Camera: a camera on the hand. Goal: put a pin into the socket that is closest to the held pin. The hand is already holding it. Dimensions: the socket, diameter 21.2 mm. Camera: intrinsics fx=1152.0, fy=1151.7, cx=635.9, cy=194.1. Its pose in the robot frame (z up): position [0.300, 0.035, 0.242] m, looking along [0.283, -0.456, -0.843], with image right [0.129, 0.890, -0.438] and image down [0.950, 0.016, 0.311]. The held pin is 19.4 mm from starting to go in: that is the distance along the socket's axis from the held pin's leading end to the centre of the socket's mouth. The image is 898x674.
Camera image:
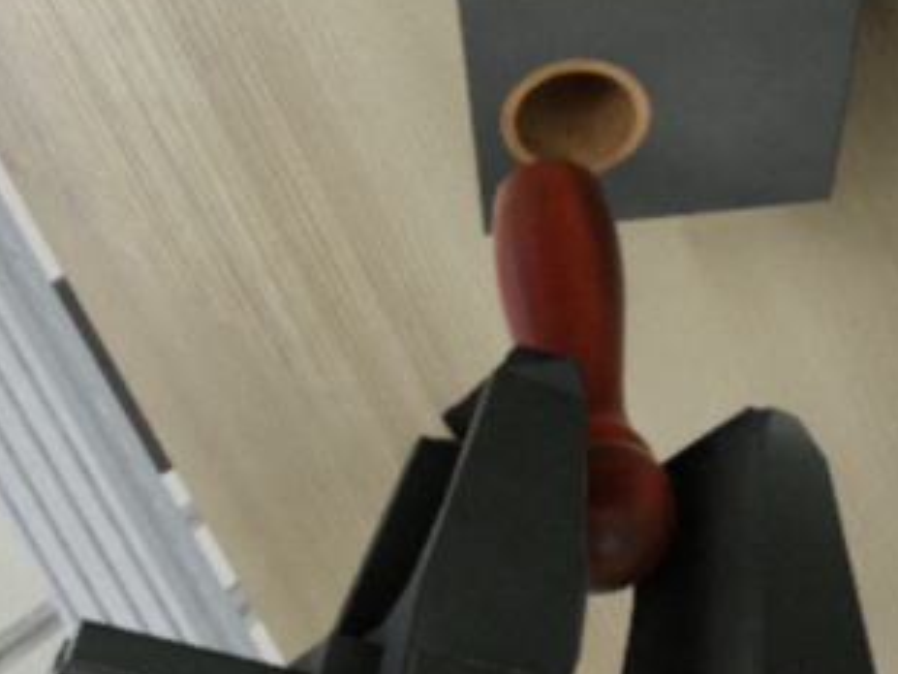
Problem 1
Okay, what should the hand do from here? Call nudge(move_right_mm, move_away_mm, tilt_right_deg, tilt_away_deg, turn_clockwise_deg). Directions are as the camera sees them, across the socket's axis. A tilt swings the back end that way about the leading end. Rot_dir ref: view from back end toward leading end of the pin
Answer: nudge(6.4, 0.0, 0, 9, 0)
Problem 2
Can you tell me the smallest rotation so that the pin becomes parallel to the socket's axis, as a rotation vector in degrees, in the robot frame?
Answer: [0, 8, -5]
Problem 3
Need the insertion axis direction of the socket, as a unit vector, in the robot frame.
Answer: [-0.46, -0.48, -0.75]
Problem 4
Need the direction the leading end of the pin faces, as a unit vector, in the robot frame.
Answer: [-0.31, -0.51, -0.80]
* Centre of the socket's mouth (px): [575, 120]
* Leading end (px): [550, 203]
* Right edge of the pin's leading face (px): [605, 194]
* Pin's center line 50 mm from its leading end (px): [583, 429]
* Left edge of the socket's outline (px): [514, 130]
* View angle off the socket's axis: 40 deg
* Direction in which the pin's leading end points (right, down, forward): [-0.14, -0.55, 0.82]
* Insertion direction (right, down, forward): [-0.15, -0.67, 0.72]
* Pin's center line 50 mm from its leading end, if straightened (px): [588, 469]
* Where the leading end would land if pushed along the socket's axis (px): [538, 126]
